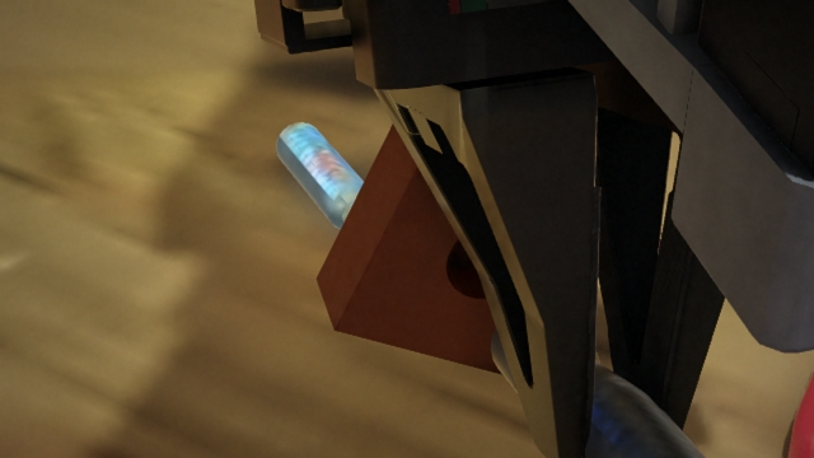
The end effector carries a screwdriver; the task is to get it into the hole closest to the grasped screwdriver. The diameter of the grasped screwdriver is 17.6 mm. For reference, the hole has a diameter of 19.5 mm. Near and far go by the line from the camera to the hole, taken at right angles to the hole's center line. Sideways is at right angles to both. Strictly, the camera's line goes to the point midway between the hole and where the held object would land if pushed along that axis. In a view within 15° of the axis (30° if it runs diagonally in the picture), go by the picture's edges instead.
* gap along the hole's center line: 26.7 mm
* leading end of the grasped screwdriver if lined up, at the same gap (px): [527, 328]
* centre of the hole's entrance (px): [489, 261]
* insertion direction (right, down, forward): [-0.24, -0.50, 0.83]
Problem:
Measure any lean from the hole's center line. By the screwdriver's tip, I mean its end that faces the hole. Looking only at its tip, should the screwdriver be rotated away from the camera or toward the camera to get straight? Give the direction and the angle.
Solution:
Toward the camera, 9°
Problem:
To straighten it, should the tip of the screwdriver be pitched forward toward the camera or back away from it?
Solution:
The tip should be pitched forward toward the camera.
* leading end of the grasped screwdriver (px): [529, 341]
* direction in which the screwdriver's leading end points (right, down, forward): [-0.29, -0.30, 0.91]
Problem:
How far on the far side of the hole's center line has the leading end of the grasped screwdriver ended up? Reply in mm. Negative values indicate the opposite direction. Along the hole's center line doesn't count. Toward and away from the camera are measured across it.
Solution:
3.2
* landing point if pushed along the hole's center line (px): [491, 273]
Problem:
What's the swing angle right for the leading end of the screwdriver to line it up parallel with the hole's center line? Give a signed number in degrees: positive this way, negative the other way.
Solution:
8
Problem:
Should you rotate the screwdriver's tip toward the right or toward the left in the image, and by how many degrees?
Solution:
Toward the right, 8°
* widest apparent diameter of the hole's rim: 89 px
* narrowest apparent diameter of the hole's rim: 71 px
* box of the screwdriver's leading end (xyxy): [490, 303, 567, 379]
